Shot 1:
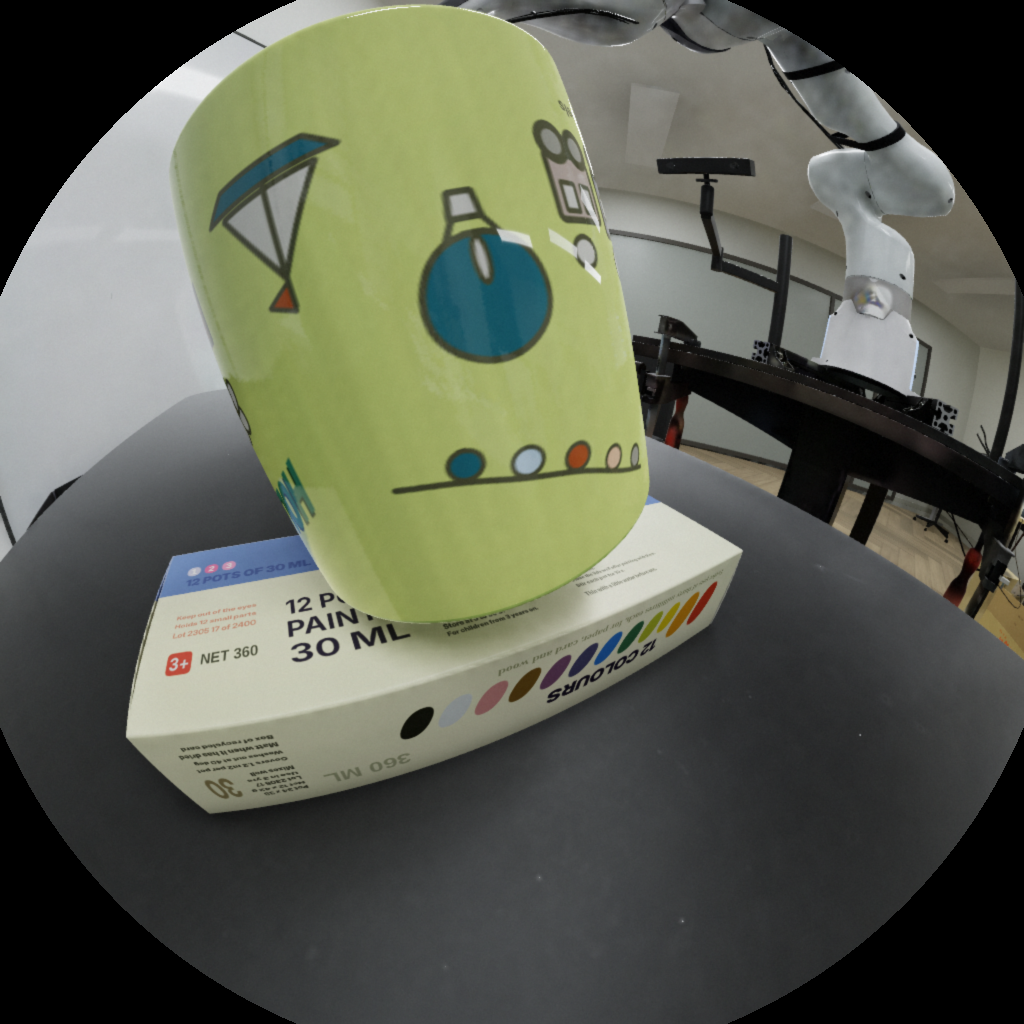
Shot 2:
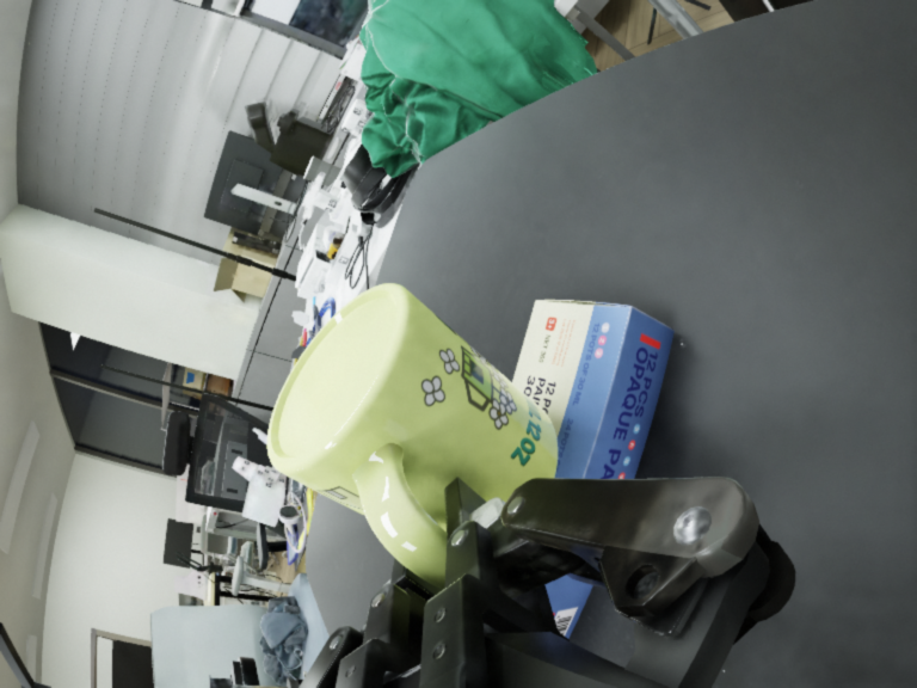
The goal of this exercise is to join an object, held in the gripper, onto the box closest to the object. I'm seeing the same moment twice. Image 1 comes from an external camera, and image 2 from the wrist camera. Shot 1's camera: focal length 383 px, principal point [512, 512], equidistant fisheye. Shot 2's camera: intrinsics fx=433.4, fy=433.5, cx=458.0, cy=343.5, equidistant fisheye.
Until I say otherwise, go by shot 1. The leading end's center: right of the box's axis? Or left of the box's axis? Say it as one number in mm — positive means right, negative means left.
-2.3
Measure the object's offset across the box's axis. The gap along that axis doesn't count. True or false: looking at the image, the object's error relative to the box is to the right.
False
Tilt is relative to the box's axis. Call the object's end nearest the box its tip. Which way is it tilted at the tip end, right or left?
right
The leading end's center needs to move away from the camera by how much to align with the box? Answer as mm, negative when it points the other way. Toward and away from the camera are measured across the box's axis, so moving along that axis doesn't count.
6.9
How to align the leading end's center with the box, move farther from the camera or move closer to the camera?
Farther
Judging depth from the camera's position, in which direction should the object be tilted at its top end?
Away from the camera's position
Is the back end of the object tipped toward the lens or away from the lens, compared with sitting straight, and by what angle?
Toward the lens, 6°
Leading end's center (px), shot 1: [477, 495]
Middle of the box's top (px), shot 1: [481, 561]
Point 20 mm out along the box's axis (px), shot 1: [485, 501]
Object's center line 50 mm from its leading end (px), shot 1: [414, 301]
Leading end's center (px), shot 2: [482, 472]
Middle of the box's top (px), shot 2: [522, 489]
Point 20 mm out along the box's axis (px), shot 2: [492, 486]
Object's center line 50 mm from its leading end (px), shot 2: [411, 427]
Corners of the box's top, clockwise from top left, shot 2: [534, 297], [633, 302], [500, 680], [438, 608]
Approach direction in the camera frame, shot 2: [0.83, 0.26, 0.50]
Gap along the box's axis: 24.8 mm
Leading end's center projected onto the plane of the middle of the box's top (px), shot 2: [520, 476]
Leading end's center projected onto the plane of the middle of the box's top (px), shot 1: [472, 574]
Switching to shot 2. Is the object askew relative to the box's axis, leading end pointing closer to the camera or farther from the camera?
Farther
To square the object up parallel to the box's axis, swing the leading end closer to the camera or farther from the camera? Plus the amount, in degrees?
Closer, 11°
